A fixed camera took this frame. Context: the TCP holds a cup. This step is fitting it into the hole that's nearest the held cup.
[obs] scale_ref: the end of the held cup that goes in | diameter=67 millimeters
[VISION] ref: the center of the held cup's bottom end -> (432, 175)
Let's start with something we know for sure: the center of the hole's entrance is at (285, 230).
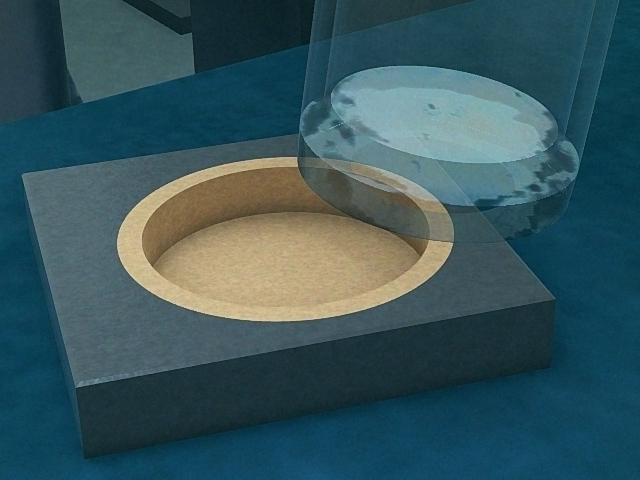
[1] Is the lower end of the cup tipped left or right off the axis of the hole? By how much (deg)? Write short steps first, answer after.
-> Lower end at (432, 175)
30 mm back along its center line: (453, 60)
If it were straight, that would be at (435, 59)
The difference has a component of 18.1 px right
At about 4.34 px/mm, that's 18.1 / 4.34 = 4.2 mm
Its back end leans asin(4.2 / 30) = 8° that way, so its lower end points left
Answer: Left, 8 degrees
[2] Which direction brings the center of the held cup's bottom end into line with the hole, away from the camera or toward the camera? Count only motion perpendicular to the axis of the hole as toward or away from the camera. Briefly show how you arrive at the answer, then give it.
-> Lower end at (432, 175), hole at (285, 230)
Gap along the axis ≈ 7.0 mm
Pushed straight in, it lands at (432, 201)
Its miss has a component of 28.1 px away from the camera
Scale that way ≈ 1.98 px/mm
Offset = 28.1 / 1.98 = 14.2 mm
Answer: Toward
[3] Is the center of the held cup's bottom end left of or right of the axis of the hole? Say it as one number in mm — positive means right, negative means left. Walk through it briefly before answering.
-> Lower end at (432, 175), hole at (285, 230)
Gap along the axis ≈ 7.0 mm
Pushed straight in, it lands at (432, 201)
Its miss has a component of 146.3 px right
Scale that way ≈ 4.17 px/mm
Offset = 146.3 / 4.17 = 35.1 mm
Answer: 35.1
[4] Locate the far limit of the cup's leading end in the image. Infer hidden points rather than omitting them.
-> (426, 119)
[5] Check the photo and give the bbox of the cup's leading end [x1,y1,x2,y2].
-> [296, 117, 567, 244]
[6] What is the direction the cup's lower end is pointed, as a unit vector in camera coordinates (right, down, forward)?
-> [-0.12, 0.86, 0.49]
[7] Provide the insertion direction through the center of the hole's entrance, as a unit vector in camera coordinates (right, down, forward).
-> [0.02, 0.87, 0.49]
